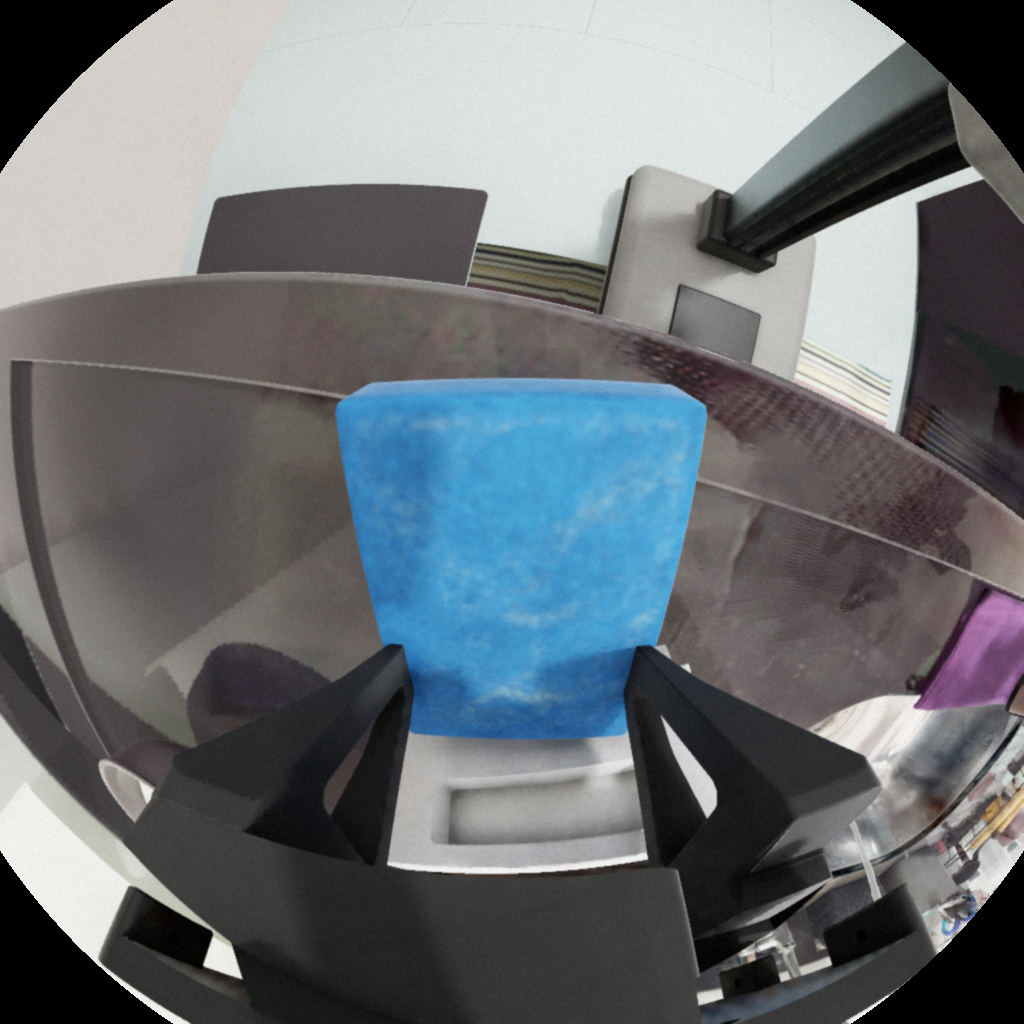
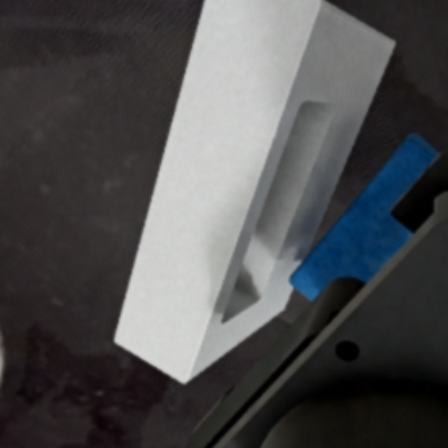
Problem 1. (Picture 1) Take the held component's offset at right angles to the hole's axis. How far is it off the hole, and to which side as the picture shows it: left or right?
4.3 mm to the left

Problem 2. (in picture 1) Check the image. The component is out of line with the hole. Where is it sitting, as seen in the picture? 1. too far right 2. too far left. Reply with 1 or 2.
2

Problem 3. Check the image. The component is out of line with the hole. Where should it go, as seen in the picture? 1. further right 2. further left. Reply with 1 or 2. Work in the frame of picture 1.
1

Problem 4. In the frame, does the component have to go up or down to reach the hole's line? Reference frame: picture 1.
It has to go down in the frame.

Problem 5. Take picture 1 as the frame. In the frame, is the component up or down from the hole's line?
It's up from the line in the frame.

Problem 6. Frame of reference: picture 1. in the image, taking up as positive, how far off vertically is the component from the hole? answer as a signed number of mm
+30.4 mm

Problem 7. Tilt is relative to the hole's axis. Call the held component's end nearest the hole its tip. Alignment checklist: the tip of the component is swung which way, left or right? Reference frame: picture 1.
left

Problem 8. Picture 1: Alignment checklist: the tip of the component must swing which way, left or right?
right

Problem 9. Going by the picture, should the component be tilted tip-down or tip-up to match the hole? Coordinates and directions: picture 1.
tip-up

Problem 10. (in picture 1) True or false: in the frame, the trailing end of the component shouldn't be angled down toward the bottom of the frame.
False

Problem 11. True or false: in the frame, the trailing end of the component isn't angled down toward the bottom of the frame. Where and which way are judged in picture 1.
True
